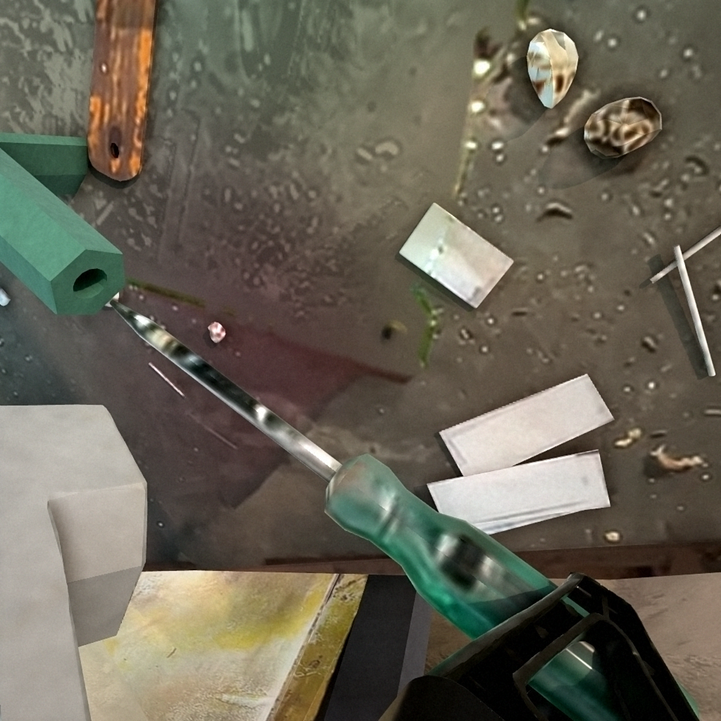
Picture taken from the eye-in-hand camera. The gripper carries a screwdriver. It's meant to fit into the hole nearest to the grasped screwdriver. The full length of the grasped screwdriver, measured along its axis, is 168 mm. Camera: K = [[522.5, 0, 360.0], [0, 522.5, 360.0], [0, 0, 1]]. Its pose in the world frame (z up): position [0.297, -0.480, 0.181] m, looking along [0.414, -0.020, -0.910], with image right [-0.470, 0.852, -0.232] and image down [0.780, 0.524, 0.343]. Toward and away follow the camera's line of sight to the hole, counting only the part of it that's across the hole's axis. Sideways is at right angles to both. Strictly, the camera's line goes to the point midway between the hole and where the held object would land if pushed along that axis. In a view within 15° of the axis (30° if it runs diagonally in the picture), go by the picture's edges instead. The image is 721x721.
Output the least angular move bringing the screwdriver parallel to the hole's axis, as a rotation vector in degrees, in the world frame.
[2, 1, -3]
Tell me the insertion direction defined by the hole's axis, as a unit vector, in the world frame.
[0.00, -0.96, -0.28]
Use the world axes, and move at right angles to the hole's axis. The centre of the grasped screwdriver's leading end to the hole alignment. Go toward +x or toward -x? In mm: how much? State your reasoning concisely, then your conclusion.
Move toward the bottom of the picture ≈ 0.2 mm, along [0.77, -0.17, 0.61]
Move further from the camera ≈ -9.6 mm, along [0.63, 0.21, -0.74]
x: 0.2 × 0.77 + -9.6 × 0.63 = -5.9 mm
=> 5.9 mm -x
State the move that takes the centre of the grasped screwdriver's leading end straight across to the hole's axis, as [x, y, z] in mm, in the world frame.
[-5.9, -2.1, 7.3]
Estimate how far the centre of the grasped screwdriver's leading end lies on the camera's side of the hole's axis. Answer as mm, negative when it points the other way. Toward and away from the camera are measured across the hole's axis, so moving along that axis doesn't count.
-9.6
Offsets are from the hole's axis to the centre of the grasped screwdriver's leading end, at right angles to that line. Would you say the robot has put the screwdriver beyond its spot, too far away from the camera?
Yes
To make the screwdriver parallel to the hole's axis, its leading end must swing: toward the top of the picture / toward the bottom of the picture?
up
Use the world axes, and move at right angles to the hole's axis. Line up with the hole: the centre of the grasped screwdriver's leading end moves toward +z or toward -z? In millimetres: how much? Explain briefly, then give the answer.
Move toward the bottom of the picture ≈ 0.2 mm, along [0.77, -0.17, 0.61]
Move further from the camera ≈ -9.6 mm, along [0.63, 0.21, -0.74]
z: 0.2 × 0.61 + -9.6 × -0.74 = 7.2 mm
=> 7.2 mm +z
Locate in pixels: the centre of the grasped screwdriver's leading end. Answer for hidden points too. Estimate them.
(112, 302)
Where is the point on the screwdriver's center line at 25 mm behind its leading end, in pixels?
(174, 350)
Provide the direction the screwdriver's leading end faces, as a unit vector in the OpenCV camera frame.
[-0.80, -0.55, 0.26]
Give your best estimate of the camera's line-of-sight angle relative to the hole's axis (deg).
49
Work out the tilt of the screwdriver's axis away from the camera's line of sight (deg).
51
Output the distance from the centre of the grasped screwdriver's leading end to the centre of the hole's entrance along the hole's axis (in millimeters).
1.1
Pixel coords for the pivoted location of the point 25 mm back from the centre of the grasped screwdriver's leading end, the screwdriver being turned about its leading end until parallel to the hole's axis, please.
(170, 355)
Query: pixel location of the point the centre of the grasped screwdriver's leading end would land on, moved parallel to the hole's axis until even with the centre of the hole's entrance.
(109, 300)
